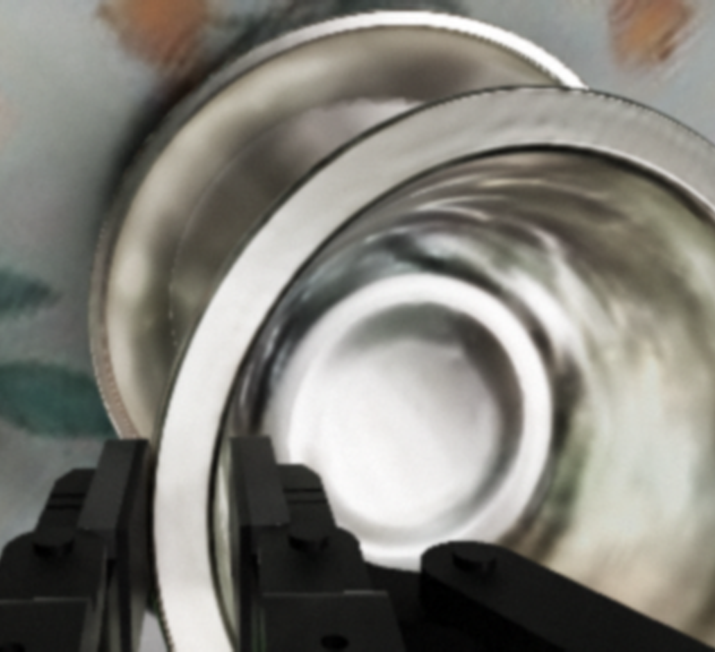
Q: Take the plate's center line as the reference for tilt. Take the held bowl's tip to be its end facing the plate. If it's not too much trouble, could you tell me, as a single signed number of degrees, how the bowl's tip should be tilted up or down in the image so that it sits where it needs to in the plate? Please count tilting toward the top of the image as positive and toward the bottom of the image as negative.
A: +14°
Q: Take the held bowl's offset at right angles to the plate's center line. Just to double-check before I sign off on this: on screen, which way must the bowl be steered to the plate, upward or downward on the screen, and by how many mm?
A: Upward, 13.8 mm
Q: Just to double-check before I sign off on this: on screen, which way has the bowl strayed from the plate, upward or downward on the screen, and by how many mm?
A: Downward, 13.8 mm
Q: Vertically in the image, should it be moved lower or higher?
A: Higher
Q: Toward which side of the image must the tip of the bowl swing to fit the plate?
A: Right
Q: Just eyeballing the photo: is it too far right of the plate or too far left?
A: It's too far left.
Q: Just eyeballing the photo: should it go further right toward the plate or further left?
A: It should go further right.
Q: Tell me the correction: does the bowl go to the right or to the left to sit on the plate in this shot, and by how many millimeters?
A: To the right, 3.0 millimeters
